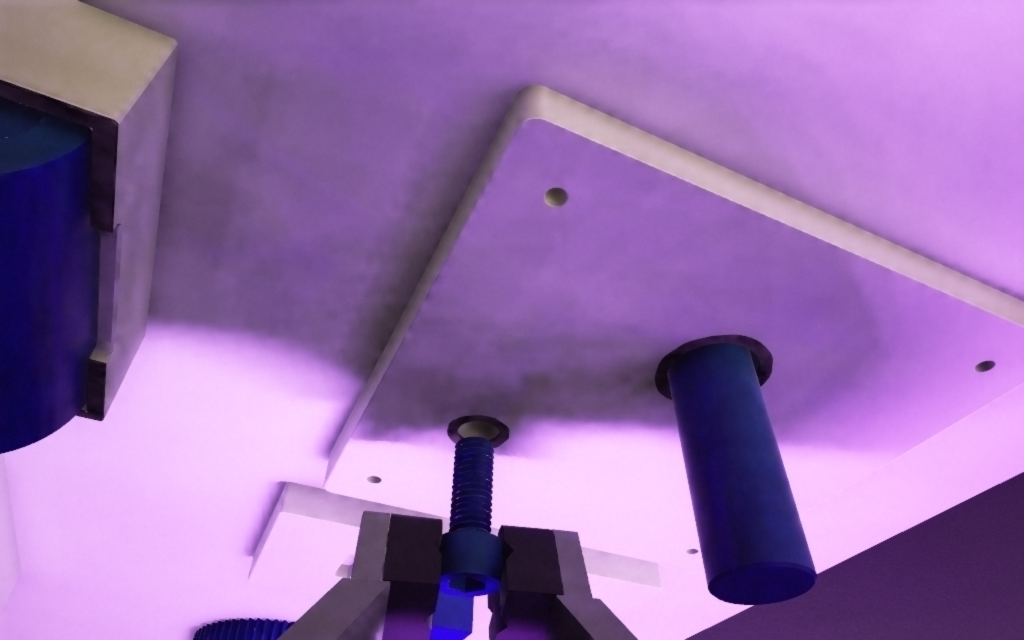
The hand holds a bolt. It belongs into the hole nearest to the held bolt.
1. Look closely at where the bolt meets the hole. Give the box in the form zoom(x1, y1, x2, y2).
zoom(340, 320, 610, 590)
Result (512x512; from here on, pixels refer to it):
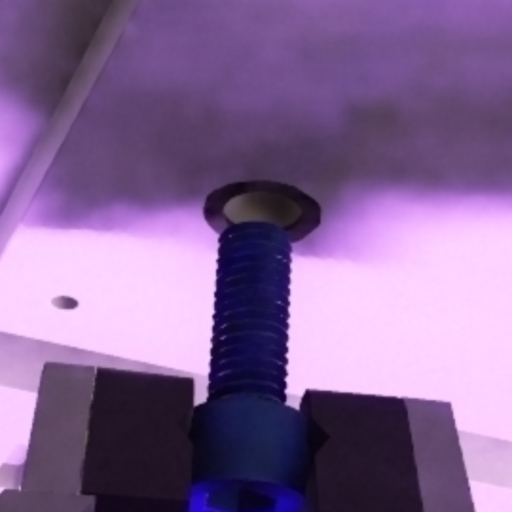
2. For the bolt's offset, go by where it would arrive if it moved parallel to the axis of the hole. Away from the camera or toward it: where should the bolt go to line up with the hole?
Away from it
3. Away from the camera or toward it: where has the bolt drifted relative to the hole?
Toward it
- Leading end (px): x=255, y=240
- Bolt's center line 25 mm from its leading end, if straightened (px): x=244, y=467
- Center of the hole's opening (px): x=262, y=214
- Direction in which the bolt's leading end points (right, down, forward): [0.01, -0.76, 0.65]
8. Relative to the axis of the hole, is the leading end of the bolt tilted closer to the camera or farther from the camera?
Closer
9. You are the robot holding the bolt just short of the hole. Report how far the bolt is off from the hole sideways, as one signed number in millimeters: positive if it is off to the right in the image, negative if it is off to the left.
-1 mm
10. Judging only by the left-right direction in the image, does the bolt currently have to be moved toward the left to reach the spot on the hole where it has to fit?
No
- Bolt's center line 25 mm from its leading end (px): x=242, y=471
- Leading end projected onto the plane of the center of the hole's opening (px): x=257, y=206
